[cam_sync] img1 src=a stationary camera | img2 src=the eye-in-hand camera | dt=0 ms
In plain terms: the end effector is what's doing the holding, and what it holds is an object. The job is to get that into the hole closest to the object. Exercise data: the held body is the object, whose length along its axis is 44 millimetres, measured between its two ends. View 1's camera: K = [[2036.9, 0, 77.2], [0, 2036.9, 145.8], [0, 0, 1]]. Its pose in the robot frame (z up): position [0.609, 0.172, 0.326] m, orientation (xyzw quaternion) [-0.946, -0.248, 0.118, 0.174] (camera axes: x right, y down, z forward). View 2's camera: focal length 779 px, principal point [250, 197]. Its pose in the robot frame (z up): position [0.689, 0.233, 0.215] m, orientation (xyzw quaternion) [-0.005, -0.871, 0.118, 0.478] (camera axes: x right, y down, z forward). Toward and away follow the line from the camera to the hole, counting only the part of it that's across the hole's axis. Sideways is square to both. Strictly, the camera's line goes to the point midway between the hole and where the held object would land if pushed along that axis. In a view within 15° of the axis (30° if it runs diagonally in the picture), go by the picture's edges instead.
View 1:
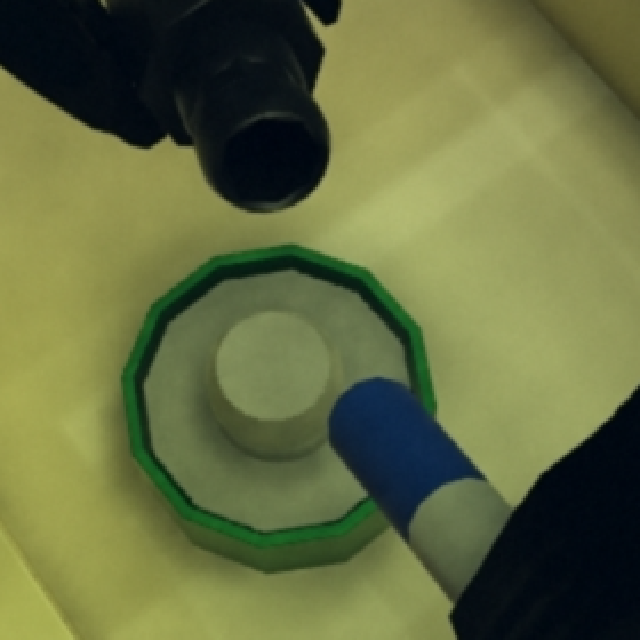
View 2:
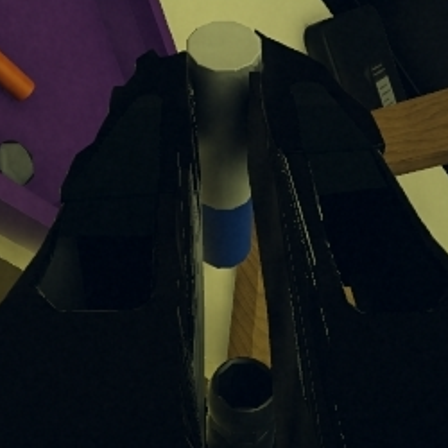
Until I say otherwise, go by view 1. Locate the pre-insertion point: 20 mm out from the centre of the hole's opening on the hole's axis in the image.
[319, 275]

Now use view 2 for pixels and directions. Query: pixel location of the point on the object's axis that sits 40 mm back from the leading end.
[224, 69]

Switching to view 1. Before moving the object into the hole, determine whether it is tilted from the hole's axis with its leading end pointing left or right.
left

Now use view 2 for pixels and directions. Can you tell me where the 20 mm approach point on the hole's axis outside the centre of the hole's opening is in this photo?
[248, 316]

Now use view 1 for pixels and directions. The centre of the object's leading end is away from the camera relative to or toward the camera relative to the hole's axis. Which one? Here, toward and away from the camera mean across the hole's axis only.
away

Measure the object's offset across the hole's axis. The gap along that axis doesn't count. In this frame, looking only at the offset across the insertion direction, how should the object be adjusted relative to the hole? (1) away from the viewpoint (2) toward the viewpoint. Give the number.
2

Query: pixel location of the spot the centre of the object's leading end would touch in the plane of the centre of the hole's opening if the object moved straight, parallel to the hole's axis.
[276, 203]

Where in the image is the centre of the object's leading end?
[366, 413]

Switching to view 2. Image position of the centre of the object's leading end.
[223, 248]

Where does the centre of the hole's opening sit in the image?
[244, 383]

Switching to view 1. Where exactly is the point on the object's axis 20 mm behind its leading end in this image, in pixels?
[473, 543]

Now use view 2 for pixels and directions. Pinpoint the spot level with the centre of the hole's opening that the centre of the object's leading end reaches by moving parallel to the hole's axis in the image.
[219, 374]

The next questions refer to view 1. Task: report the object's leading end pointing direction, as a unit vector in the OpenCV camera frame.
[-0.32, -0.43, 0.85]

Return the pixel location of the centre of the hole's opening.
[270, 164]

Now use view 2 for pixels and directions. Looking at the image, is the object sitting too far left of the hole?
Yes

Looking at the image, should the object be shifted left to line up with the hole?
No

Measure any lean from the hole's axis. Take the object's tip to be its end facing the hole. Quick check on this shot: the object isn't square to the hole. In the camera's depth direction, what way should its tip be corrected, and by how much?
Toward the camera, 11°

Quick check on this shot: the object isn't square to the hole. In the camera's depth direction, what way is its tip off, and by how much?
Away from the camera, 11°
